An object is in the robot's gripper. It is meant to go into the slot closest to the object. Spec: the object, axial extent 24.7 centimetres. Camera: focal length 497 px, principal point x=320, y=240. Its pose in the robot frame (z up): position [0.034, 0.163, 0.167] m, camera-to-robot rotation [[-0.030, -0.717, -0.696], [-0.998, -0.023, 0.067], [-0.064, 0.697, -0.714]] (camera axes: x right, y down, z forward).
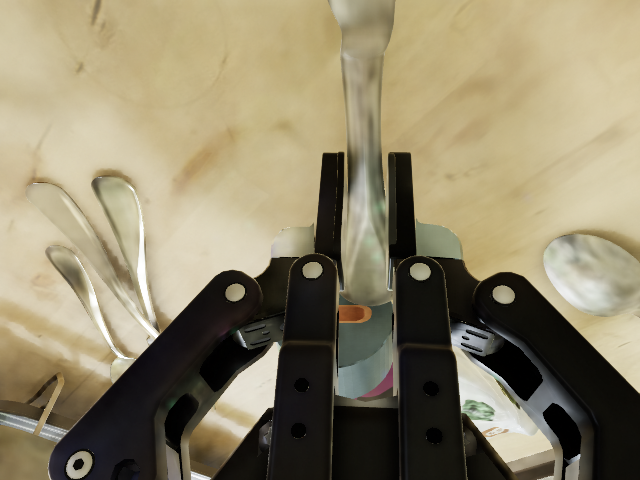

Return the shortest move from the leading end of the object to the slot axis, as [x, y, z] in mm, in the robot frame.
[-1.1, 17.0, -1.4]
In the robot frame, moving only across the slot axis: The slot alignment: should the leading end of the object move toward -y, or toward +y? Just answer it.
+y
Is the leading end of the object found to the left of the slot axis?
no
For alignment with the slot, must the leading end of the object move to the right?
no
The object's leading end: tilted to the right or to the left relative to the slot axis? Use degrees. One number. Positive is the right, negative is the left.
0.4
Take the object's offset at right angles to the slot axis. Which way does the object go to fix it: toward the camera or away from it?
Away from the camera, 2.8 mm.
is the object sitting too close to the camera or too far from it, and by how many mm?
too close to the camera, 2.8 mm
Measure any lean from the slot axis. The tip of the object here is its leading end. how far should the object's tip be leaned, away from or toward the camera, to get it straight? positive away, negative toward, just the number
-5.8°
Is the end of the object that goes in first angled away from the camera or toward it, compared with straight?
away
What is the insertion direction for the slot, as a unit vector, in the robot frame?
[-1.00, -0.06, 0.00]
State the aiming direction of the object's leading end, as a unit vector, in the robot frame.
[-0.99, -0.06, -0.10]
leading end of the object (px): x=370, y=303
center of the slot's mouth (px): x=332, y=313
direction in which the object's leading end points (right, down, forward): [0.10, 0.64, 0.76]
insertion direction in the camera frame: [0.09, 0.72, 0.69]
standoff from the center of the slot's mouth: 8.8 mm
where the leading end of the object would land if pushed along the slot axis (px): x=370, y=316
